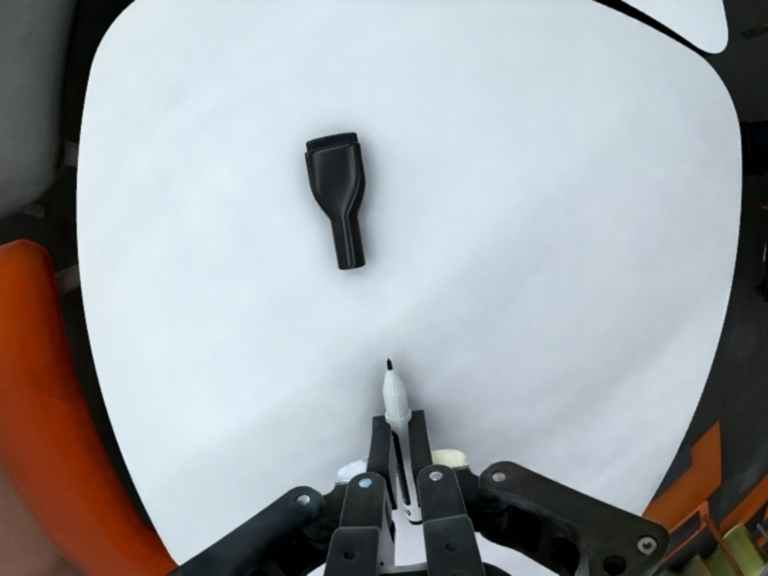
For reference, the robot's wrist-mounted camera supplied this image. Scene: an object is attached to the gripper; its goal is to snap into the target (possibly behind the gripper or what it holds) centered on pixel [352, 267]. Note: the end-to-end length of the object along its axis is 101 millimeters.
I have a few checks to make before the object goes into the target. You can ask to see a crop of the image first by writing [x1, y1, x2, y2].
[250, 240, 460, 450]
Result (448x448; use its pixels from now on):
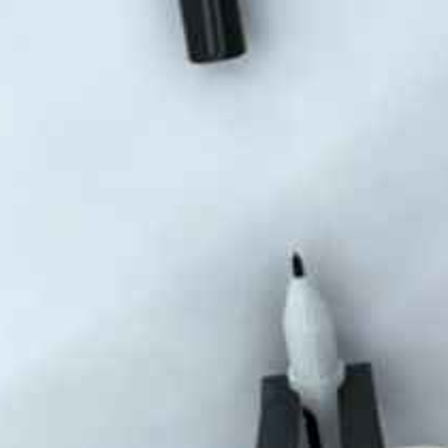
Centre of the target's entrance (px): (218, 57)
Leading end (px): (294, 250)
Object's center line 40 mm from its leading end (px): (325, 423)
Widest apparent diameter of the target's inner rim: 51 px
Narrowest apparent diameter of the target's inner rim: 7 px
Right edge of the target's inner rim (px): (243, 53)
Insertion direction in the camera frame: [-0.15, -0.96, -0.22]
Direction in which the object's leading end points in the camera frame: [-0.16, -0.95, -0.28]
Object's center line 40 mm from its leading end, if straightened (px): (325, 432)
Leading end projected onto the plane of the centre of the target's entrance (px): (263, 57)
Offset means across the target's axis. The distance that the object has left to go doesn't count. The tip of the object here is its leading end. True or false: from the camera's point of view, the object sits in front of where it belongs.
True
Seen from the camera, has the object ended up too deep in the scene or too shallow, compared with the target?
Too shallow
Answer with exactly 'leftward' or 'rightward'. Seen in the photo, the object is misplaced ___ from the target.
rightward
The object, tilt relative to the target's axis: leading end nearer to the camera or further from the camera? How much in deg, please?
Nearer, 4°
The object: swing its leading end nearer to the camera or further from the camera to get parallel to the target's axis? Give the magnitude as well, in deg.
Further, 4°
